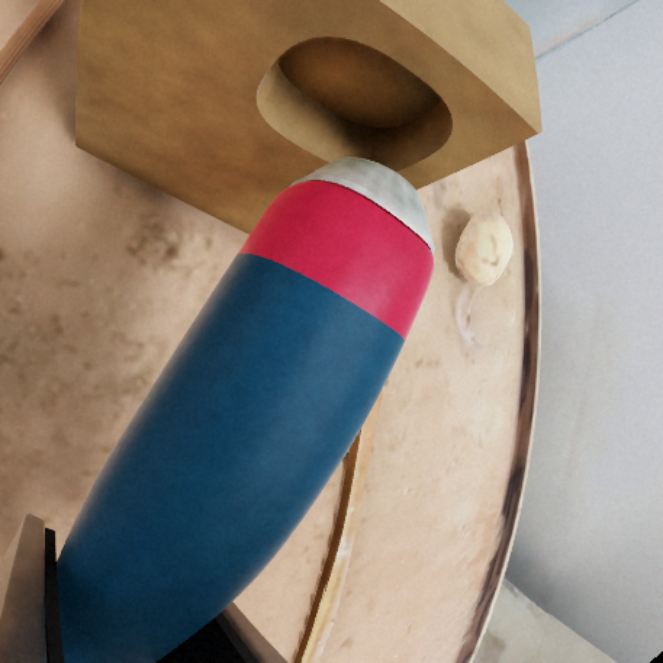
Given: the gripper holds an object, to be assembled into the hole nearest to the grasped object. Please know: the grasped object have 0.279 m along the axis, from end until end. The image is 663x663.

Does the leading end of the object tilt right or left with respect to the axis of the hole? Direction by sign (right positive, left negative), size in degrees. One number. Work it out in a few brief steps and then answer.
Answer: Leading end at (378, 182)
50 mm back along its center line: (243, 425)
If it were straight, that would be at (296, 454)
The difference has a component of 60.2 px left
At about 6.15 px/mm, that's 60.2 / 6.15 = 9.8 mm
Its tail end leans asin(9.8 / 50) = 11° that way, so its leading end points right
Answer: 11
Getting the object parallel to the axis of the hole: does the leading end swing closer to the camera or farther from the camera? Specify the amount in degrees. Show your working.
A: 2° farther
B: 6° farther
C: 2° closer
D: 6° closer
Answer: If it were straight, the object would be seen about 59° from end-on
It's seen about 65° from end-on
Its tail end leans 65 - 59 = 6° farther from the camera, so its leading end points closer to the camera
Answer: B
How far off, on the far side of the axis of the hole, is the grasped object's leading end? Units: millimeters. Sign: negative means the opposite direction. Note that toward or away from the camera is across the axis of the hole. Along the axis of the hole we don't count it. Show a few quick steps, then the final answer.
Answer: Leading end at (378, 182), hole at (350, 116)
Gap along the axis ≈ 7.0 mm
Pushed straight in, it lands at (384, 152)
Its miss has a component of 26.2 px farther from the camera
Scale that way ≈ 3.17 px/mm
Offset = 26.2 / 3.17 = 8.3 mm
Answer: 8.3
